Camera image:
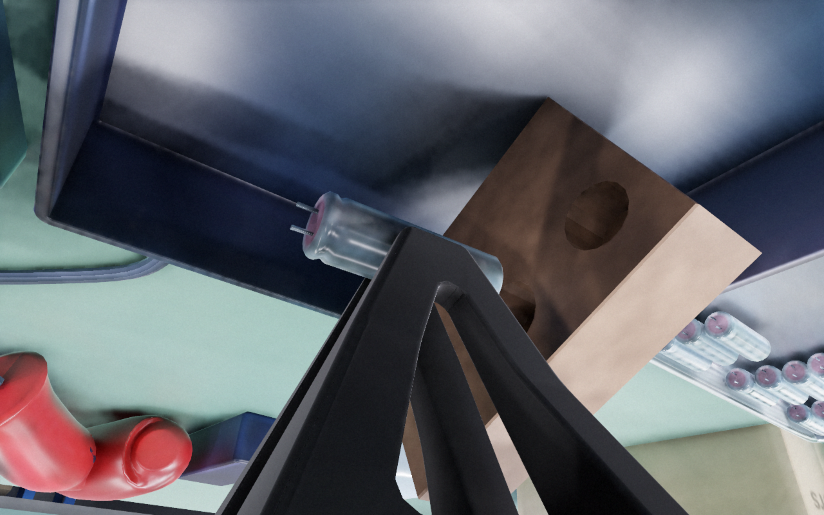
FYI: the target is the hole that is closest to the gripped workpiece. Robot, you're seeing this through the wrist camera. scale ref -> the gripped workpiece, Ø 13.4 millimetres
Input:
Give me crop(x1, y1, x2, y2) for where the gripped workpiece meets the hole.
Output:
crop(170, 65, 620, 515)
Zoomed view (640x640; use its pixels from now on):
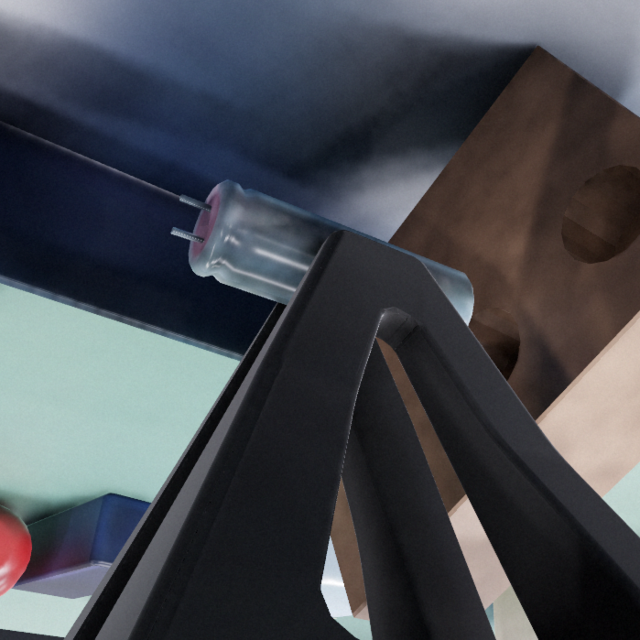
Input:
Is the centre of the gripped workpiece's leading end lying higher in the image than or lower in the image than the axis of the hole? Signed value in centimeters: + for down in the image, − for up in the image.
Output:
-0.4
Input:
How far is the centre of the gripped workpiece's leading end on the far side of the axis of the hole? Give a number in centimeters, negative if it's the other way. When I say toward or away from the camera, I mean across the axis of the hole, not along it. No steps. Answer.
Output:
-0.8
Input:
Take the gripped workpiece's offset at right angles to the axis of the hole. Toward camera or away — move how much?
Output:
8 mm away from the camera.
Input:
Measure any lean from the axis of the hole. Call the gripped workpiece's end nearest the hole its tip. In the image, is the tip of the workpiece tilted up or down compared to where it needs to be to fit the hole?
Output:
up
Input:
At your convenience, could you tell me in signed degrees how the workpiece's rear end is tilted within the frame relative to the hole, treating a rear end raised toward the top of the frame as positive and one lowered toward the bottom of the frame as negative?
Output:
-4°
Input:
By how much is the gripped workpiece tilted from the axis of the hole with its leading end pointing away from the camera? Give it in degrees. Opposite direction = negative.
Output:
-6
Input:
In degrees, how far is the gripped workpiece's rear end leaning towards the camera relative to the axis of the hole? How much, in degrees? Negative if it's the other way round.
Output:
-6
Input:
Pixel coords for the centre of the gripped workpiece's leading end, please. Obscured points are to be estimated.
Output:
[449, 313]
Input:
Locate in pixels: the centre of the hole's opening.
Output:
[482, 353]
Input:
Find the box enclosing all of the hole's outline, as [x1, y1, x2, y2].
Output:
[447, 308, 520, 401]
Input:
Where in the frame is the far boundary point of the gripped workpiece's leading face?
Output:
[429, 304]
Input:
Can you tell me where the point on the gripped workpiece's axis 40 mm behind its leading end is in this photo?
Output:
[209, 225]
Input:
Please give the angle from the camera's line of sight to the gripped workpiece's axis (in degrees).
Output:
58°
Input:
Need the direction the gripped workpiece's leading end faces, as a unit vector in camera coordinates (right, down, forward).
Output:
[0.86, 0.32, 0.40]
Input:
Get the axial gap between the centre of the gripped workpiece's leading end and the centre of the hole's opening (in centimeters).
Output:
1.7 cm
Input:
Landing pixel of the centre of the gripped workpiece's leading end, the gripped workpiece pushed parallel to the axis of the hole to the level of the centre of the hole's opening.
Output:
[522, 347]
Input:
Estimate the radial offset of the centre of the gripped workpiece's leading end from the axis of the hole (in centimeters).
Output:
0.9 cm
